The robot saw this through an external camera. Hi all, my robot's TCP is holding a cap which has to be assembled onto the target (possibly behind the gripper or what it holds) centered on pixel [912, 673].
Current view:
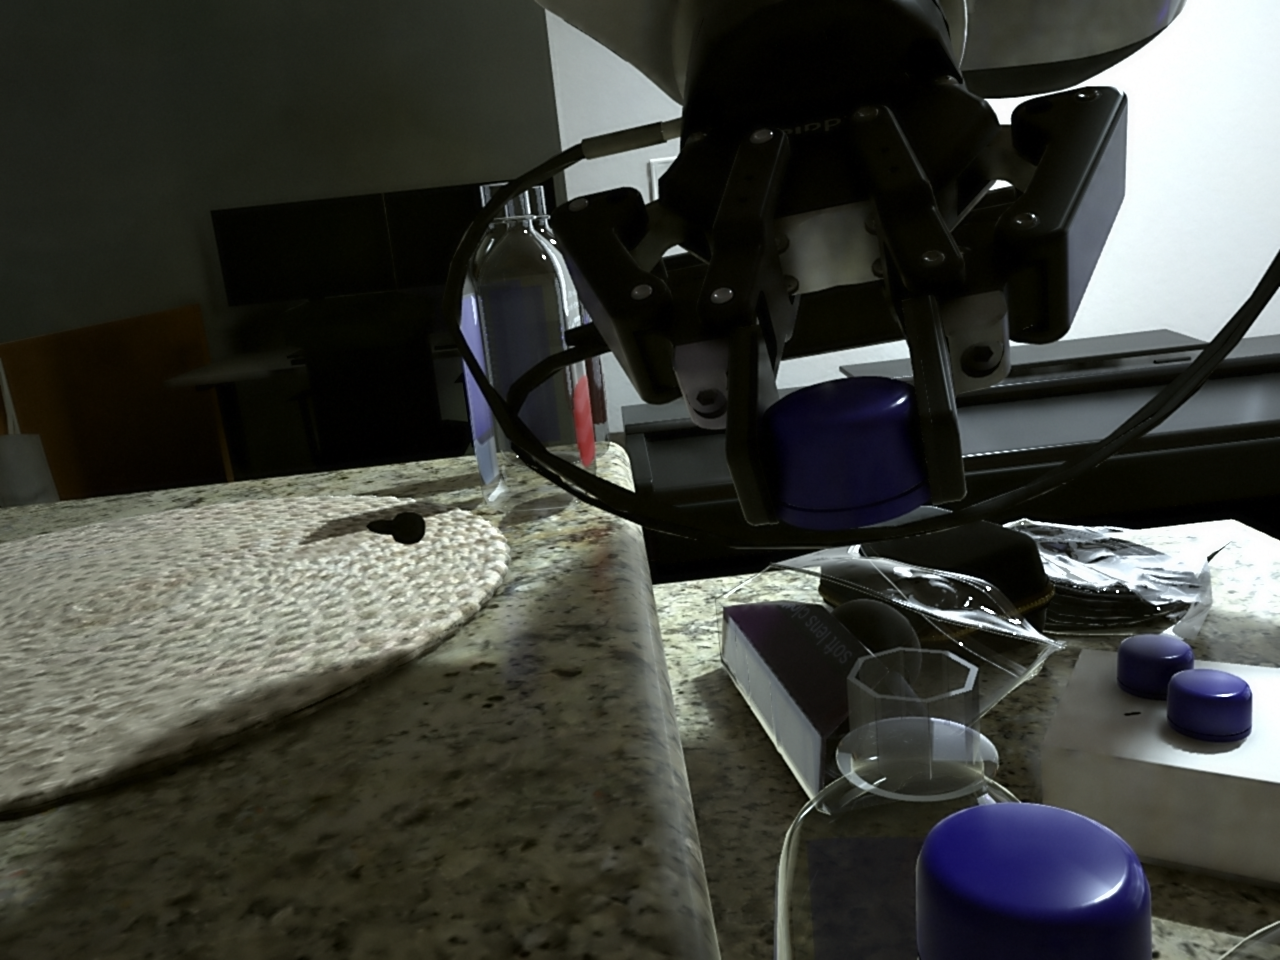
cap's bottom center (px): [854, 495]
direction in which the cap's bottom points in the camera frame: [0.23, 0.92, 0.33]
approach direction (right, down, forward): [0.10, 0.97, 0.24]
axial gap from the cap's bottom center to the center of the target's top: 36.9 mm
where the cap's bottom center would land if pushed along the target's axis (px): [863, 672]
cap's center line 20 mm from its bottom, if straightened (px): [848, 392]

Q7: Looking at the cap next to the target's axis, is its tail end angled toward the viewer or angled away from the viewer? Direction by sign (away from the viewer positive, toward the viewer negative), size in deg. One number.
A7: -7

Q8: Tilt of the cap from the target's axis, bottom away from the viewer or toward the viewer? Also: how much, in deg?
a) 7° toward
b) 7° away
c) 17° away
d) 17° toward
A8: b

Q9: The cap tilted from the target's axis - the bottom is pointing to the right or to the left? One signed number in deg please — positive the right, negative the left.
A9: 6

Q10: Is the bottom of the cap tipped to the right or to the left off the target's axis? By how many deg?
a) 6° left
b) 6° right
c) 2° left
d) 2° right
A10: b
